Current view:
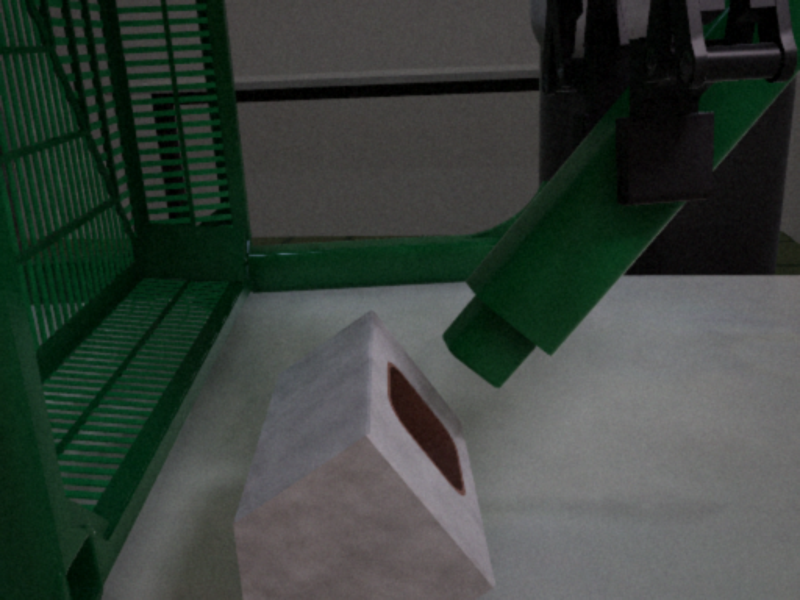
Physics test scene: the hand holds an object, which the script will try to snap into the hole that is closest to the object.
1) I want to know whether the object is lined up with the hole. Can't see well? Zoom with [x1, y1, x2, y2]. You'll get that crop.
[320, 100, 800, 580]
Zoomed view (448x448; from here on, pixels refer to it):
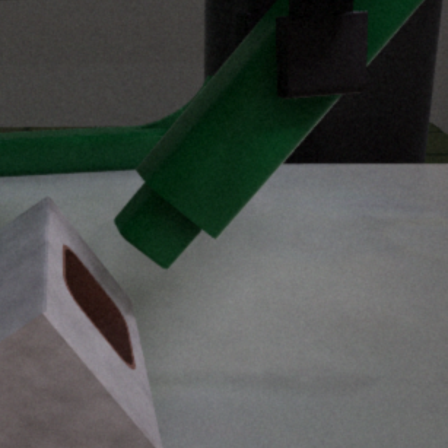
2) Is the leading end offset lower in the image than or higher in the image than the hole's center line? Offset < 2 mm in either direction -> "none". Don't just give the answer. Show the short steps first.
Leading end at (139, 245), hole at (98, 304)
Gap along the axis ≈ 13.6 mm
Pushed straight in, it lands at (95, 274)
Its miss has a component of 26.3 px toward the top of the picture
Scale that way ≈ 4.09 px/mm
Offset = 26.3 / 4.09 = 6.4 mm
So: higher
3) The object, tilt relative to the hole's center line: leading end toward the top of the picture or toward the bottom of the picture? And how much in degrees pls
16° down
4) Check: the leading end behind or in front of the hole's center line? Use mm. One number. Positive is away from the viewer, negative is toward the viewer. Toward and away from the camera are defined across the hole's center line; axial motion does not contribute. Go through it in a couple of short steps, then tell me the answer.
Leading end at (139, 245), hole at (98, 304)
Gap along the axis ≈ 13.6 mm
Pushed straight in, it lands at (95, 274)
Its miss has a component of 14.4 px away from the viewer
Scale that way ≈ 0.89 px/mm
Offset = 14.4 / 0.89 = 16.2 mm
So: 16.2
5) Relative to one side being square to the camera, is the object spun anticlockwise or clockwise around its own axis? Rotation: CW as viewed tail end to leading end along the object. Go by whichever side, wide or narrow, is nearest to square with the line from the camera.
anticlockwise
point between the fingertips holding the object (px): (296, 79)
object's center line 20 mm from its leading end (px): (190, 185)
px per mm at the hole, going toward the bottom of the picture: 4.3
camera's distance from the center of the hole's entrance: 17.5 cm
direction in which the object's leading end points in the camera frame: [-0.63, 0.77, 0.13]
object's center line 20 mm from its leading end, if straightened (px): (204, 201)
